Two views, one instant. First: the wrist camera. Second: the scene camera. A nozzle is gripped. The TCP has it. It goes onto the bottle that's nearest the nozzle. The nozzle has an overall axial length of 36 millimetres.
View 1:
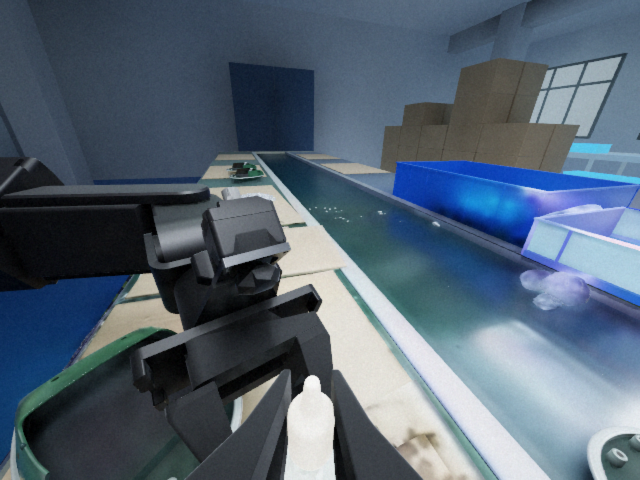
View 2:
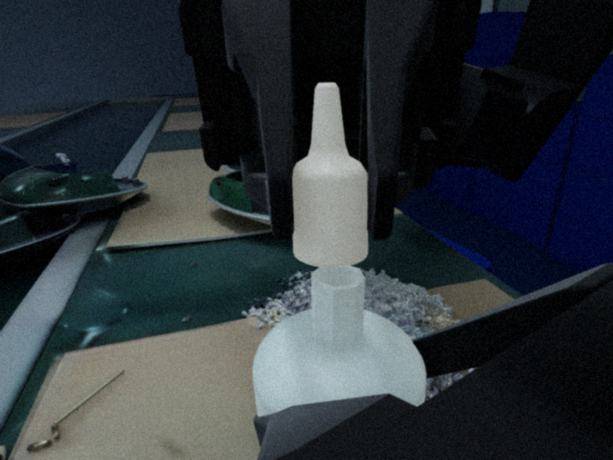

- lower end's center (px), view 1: x=310, y=441
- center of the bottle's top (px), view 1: x=306, y=458
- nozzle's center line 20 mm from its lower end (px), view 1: x=310, y=409
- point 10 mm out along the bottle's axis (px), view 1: x=305, y=443
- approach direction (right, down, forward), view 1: [-0.02, 0.91, 0.41]
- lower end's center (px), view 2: x=330, y=250
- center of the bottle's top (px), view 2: x=337, y=275
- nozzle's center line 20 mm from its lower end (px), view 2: x=330, y=164
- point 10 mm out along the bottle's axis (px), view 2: x=337, y=237
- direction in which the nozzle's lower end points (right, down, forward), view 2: [0.02, 0.93, 0.36]
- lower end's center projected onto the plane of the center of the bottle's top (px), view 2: x=330, y=279
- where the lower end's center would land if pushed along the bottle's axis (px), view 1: x=310, y=452
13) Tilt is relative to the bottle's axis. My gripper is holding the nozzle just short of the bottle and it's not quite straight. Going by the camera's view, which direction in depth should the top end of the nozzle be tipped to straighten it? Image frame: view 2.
Toward the camera
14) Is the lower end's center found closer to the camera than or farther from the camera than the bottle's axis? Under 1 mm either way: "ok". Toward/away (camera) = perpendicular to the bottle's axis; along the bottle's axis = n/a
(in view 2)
closer
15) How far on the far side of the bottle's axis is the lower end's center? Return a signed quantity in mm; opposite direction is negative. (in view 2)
-2
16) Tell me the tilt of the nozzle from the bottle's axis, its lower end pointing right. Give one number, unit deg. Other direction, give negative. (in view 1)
1
